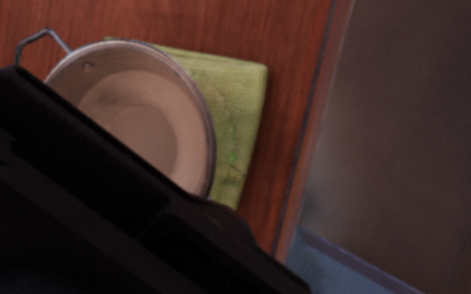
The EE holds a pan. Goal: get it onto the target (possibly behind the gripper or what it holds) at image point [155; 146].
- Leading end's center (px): (141, 146)
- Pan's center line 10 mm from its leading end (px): (131, 147)
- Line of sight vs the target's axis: 26.4 degrees
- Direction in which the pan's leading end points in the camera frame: [0.42, -0.09, 0.90]
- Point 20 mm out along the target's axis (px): (139, 148)
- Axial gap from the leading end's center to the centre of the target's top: 30.0 mm
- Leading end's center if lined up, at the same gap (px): (129, 148)
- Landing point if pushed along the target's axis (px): (166, 144)
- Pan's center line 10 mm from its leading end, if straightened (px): (131, 147)
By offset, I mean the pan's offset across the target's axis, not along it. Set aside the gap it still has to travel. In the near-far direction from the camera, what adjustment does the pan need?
Move it farther from the camera.
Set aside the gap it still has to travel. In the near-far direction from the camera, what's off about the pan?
It's too near the camera.
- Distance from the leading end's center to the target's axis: 6.8 mm
